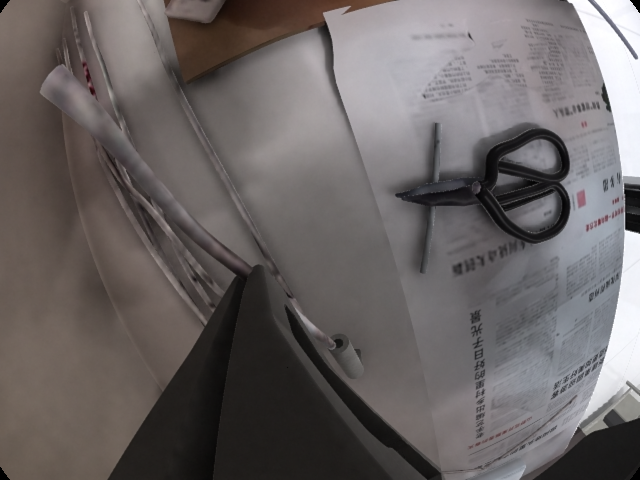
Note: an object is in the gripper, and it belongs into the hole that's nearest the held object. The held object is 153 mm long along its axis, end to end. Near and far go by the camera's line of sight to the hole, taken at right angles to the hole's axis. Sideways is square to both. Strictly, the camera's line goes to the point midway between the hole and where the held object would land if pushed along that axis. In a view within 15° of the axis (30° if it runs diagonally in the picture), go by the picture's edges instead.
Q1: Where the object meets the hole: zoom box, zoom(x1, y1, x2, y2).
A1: zoom(300, 290, 400, 390)
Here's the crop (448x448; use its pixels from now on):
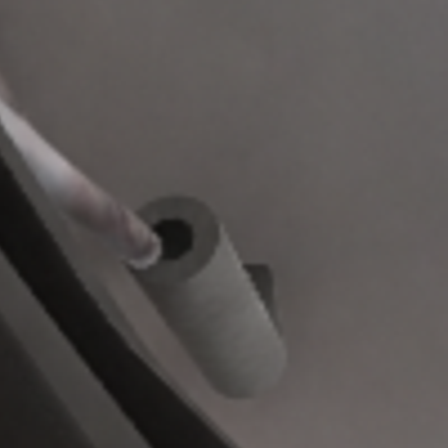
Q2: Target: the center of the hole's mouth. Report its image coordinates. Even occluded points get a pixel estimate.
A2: (169, 239)
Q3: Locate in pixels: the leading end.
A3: (142, 249)
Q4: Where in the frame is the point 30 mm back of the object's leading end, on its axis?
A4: (47, 179)
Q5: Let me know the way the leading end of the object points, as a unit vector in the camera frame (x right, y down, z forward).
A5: [0.35, 0.56, 0.75]
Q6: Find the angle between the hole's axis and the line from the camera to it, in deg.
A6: 31°
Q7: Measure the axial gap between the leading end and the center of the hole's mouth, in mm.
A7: 4.0 mm
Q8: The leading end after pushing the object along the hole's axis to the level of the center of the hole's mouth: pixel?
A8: (151, 262)
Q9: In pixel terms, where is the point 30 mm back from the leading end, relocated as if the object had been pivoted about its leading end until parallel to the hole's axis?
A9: (60, 122)
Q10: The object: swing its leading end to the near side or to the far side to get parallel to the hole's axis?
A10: near side
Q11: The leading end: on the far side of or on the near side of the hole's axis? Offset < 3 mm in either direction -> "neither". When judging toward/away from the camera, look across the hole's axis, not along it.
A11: neither
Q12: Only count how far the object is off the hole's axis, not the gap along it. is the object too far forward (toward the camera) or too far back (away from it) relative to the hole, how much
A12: too far forward, 1.6 mm
